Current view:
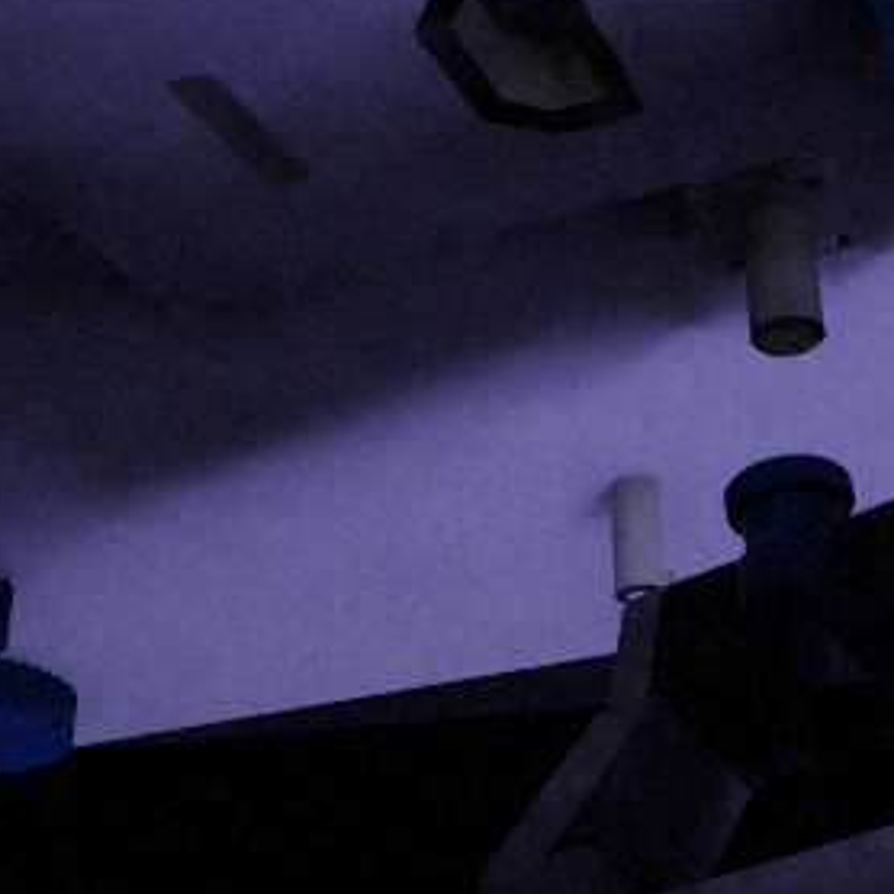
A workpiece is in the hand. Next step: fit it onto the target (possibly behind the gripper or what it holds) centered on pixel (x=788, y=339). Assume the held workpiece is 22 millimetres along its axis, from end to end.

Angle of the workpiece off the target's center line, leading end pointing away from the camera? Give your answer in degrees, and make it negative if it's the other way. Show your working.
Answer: If it were straight, the workpiece would be seen about 66° from end-on
It's seen about 59° from end-on
Its tail end leans 66 - 59 = 7° closer to the camera, so its leading end points farther from the camera
Final answer: +7
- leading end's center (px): (787, 487)
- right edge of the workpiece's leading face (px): (851, 478)
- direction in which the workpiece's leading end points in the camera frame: [-0.11, -0.86, 0.50]
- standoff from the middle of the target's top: 17.8 mm
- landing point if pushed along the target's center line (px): (773, 340)
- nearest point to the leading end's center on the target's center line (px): (802, 485)
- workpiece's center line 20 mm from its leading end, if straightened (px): (804, 667)
